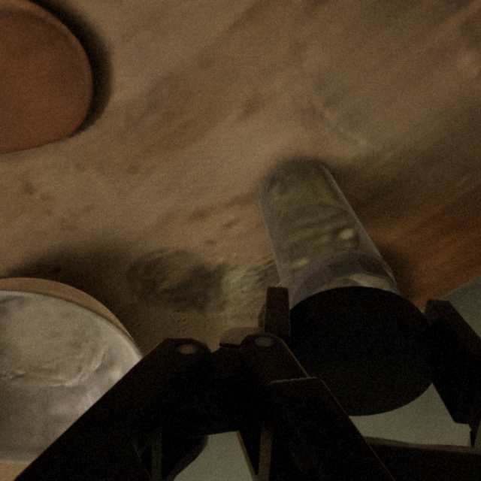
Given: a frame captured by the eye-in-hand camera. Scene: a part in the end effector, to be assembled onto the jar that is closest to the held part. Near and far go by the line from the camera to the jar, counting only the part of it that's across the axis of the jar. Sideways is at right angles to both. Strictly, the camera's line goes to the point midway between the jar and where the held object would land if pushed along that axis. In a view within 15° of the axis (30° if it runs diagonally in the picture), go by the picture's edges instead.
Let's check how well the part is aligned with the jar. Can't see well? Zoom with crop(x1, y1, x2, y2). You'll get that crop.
crop(170, 130, 460, 420)
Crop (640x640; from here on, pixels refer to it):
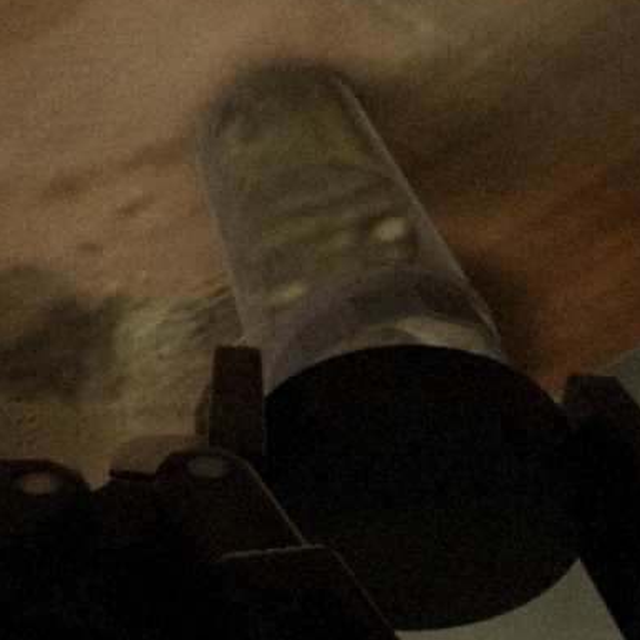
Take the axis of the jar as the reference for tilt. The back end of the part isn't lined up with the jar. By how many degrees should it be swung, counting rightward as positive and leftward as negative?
+12.8°
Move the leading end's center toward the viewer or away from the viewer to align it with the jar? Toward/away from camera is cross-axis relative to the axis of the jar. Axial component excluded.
away
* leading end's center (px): [400, 465]
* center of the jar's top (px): [396, 407]
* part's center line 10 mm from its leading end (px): [407, 517]
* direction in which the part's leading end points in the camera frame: [0.09, -0.60, 0.79]
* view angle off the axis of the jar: 46.6 degrees
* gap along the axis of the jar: 27.8 mm
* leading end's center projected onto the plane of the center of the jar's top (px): [350, 350]
